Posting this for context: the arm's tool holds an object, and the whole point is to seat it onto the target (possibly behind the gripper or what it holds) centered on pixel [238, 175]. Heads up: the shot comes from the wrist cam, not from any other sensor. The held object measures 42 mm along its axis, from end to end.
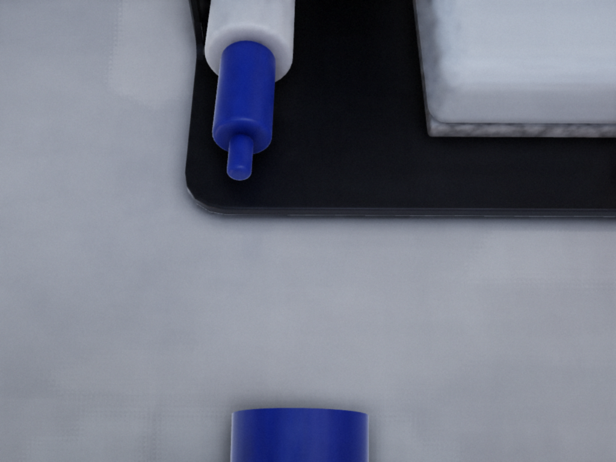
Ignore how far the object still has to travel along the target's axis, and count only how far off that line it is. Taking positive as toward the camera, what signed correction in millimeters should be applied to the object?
-5.2 mm
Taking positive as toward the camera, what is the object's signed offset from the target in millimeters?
+5.2 mm
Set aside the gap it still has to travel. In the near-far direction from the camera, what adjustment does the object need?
Move it farther from the camera.
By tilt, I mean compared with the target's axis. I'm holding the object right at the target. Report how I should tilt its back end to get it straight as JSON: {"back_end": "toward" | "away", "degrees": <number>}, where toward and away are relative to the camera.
{"back_end": "toward", "degrees": 6.9}
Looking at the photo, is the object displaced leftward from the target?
No
